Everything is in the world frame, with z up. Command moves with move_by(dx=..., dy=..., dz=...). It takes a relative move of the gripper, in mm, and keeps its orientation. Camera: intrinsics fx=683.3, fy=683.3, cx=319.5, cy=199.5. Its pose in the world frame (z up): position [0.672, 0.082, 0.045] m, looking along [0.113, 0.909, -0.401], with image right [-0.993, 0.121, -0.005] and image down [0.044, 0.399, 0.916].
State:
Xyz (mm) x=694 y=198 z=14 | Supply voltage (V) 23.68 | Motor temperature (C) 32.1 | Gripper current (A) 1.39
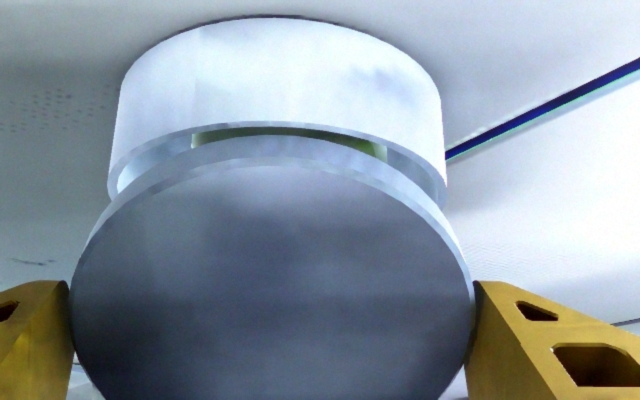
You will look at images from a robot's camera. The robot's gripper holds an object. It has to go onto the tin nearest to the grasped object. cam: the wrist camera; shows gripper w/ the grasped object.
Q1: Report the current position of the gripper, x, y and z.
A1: x=694 y=198 z=14

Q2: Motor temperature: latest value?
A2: 32.1 C
